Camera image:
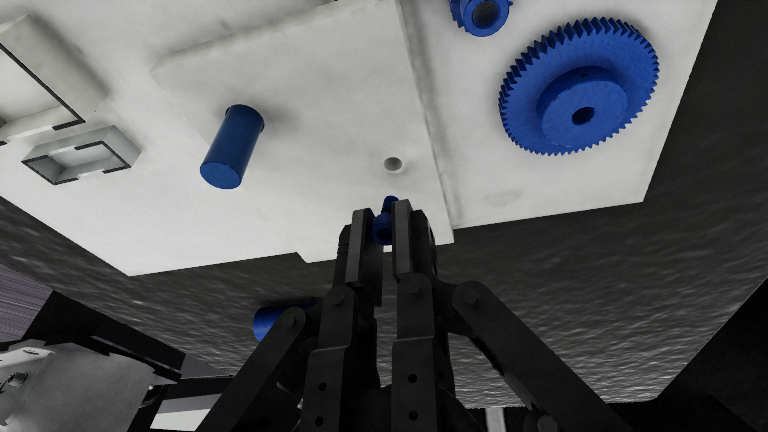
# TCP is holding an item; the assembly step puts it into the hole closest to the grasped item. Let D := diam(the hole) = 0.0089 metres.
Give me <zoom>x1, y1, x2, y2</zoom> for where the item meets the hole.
<zoom>320, 100, 470, 250</zoom>
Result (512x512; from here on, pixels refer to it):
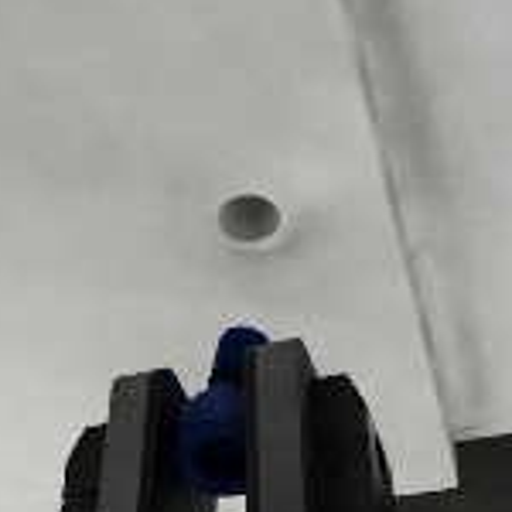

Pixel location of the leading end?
(245,347)

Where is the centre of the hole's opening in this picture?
(248,219)

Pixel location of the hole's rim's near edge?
(249,196)

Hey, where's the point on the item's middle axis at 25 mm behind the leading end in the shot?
(222,452)

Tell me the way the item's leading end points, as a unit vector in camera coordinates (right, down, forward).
[0.13, -0.55, 0.83]

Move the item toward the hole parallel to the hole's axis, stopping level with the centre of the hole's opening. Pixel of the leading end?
(247,246)

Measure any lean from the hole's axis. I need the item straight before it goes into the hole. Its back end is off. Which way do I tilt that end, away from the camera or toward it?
Away from the camera.

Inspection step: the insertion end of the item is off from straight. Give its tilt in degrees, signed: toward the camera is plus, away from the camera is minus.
-17°

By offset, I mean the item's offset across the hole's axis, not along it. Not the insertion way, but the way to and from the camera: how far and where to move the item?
5.4 mm closer to the camera

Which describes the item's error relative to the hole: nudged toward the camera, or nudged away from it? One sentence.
It's nudged away from the camera.

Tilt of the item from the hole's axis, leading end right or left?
right

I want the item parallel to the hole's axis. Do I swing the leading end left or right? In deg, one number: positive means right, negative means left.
-6
